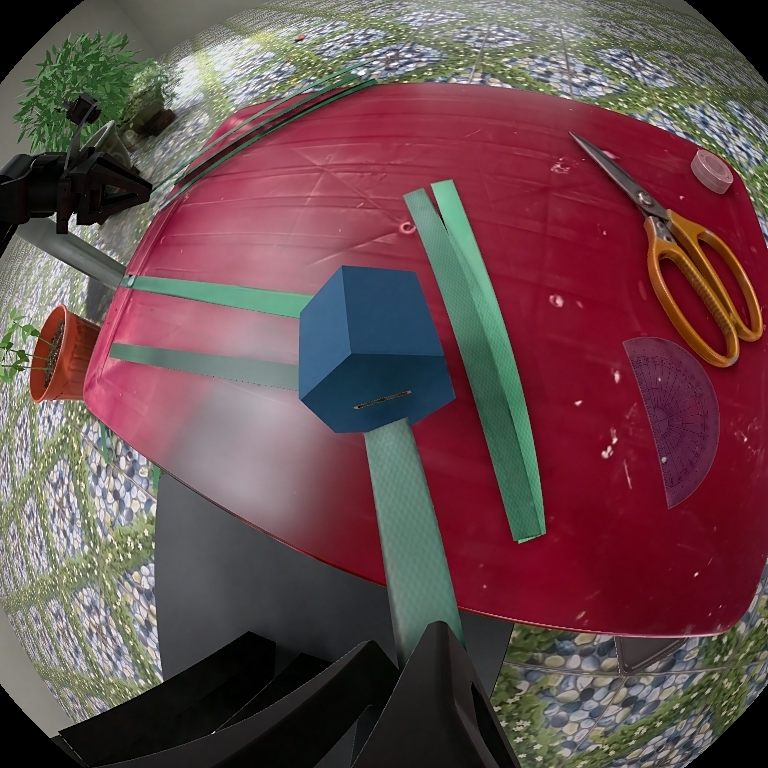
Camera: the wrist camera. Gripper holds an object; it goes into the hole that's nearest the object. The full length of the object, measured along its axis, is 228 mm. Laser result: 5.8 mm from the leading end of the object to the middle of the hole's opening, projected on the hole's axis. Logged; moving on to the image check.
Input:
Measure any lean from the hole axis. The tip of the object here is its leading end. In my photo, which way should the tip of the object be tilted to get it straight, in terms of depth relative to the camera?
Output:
Toward the camera
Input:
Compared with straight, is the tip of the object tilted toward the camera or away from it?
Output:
The tip is tilted 15° away from the camera.
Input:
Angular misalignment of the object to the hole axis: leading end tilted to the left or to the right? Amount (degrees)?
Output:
0 degrees
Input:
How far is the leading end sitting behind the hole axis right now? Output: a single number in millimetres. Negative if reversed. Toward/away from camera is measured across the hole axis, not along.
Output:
6.7
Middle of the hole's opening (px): (382, 399)
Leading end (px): (385, 424)
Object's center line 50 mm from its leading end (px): (409, 569)
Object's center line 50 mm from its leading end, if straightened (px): (412, 575)
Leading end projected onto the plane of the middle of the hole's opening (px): (383, 409)
